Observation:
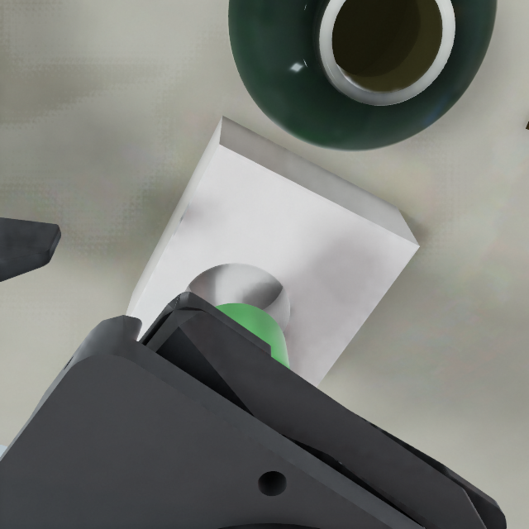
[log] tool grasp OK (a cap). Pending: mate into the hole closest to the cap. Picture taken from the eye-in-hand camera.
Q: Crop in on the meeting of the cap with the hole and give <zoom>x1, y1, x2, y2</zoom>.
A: <zoom>160, 210, 370, 420</zoom>
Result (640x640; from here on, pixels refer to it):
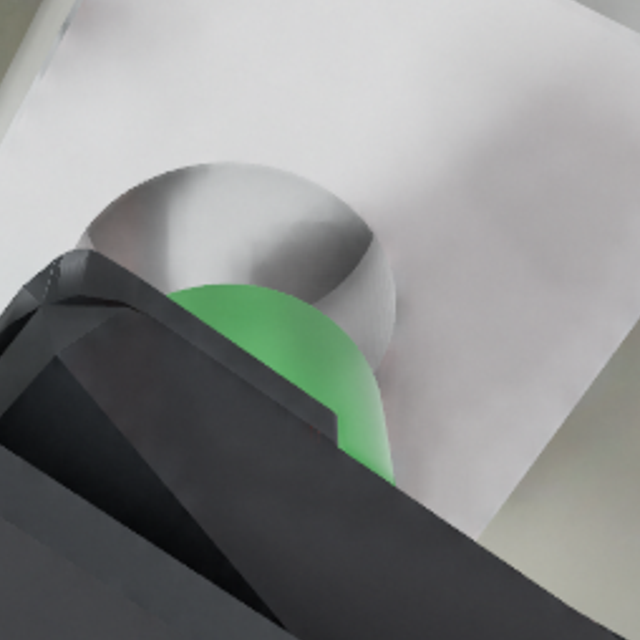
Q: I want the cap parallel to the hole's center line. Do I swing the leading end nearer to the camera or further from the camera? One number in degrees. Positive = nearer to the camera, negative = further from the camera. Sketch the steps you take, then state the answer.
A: Leading end at [227, 428]
10 mm back along its center line: [226, 467]
If it were straight, that would be at [226, 481]
The difference has a component of 13.0 px nearer to the camera
At about 7.16 px/mm, that's 13.0 / 7.16 = 1.8 mm
Its back end leans asin(1.8 / 10) = 10° that way, so its leading end points further from the camera
=> 10
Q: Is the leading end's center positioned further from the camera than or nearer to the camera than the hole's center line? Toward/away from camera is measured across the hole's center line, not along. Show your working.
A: Leading end at [227, 428], hole at [229, 309]
Gap along the axis ≈ 10.7 mm
Pushed straight in, it lands at [228, 375]
Its miss has a component of 66.0 px further from the camera
Scale that way ≈ 6.91 px/mm
Offset = 66.0 / 6.91 = 9.6 mm
=> further
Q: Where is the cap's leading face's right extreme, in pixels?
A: [383, 430]
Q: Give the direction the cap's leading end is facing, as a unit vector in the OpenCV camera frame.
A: [-0.04, -0.31, 0.95]
